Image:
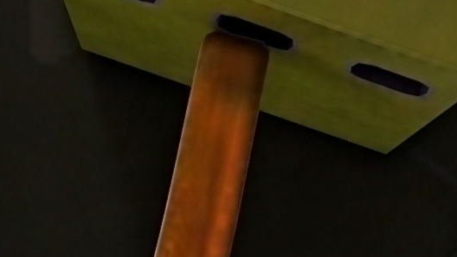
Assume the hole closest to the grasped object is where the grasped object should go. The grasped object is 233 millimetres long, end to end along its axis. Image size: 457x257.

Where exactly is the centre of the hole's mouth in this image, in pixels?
(254, 32)
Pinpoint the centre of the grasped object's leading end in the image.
(237, 38)
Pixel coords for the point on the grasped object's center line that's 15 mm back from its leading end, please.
(213, 142)
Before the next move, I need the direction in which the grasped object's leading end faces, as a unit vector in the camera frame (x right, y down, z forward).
[0.19, -0.95, 0.26]
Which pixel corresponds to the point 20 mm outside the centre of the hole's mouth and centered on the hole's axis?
(205, 171)
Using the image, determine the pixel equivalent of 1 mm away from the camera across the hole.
1.8
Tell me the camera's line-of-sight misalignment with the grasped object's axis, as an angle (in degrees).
73.4
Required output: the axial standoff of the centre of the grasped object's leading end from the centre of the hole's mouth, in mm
0.9
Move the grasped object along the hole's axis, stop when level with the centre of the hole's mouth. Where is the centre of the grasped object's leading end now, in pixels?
(240, 32)
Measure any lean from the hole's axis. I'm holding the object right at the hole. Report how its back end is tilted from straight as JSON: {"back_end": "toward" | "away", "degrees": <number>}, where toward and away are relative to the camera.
{"back_end": "toward", "degrees": 2.8}
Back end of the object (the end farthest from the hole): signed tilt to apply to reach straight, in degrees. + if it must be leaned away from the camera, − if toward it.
2.8°
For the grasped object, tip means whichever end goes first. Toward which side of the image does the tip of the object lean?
Left
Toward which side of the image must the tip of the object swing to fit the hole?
Right
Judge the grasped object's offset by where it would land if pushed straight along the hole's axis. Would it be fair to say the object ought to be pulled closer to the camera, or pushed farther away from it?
pulled
